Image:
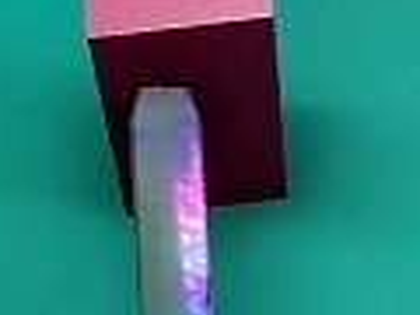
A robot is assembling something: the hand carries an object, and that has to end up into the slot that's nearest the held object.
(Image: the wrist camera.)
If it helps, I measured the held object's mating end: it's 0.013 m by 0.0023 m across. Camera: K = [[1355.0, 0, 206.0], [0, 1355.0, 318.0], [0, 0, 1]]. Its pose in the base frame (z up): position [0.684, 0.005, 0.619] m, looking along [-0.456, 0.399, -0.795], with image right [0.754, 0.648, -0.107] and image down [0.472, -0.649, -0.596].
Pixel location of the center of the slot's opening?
[162, 93]
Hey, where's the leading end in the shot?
[162, 91]
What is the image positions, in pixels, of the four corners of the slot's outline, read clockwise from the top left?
[122, 90], [199, 81], [201, 95], [125, 104]
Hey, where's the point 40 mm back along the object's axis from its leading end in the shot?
[172, 263]
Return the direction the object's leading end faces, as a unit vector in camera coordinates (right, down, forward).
[-0.06, -0.82, 0.57]
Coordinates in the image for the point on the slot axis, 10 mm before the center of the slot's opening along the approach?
[164, 131]
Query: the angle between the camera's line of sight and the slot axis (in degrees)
43°
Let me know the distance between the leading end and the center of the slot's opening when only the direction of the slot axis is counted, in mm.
1 mm
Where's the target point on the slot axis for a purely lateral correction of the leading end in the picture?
[162, 97]
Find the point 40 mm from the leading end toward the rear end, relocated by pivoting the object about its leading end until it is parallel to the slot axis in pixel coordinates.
[173, 257]
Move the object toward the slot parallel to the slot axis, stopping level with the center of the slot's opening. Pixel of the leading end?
[162, 86]
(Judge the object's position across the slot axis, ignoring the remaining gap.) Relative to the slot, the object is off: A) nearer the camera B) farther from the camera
A
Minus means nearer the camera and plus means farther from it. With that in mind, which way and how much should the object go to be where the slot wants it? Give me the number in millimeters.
+2 mm
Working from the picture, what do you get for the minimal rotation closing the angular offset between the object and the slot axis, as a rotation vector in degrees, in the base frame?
[-2, -2, 1]
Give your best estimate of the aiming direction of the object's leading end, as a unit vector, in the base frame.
[-0.69, 0.72, 0.04]
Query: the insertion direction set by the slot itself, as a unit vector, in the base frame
[-0.70, 0.71, 0.00]
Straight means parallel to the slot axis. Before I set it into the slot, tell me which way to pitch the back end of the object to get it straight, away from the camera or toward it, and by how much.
Toward the camera by 2°
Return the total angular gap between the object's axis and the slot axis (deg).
2°
